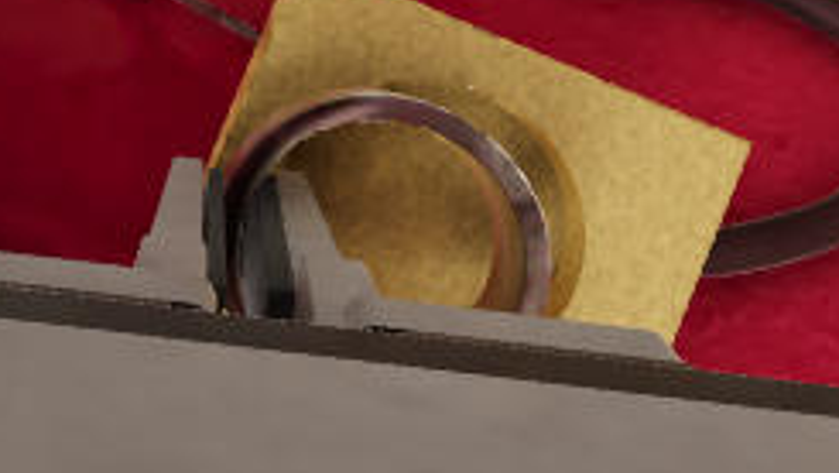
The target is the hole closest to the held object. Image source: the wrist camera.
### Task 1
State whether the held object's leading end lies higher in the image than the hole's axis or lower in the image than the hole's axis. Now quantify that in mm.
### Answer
0 mm
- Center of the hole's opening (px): [430, 228]
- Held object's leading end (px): [366, 234]
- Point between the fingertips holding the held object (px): [233, 212]
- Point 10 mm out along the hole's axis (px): [443, 241]
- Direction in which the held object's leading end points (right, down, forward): [-0.03, 0.03, 1.00]
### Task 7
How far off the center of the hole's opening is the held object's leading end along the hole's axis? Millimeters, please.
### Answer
Can't tell exactly from nearly end-on: roughly 0 to 10 mm. A look from the side would settle it.
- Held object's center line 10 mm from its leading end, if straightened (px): [375, 247]
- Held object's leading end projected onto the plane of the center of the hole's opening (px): [363, 230]
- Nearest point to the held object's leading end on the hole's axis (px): [434, 232]
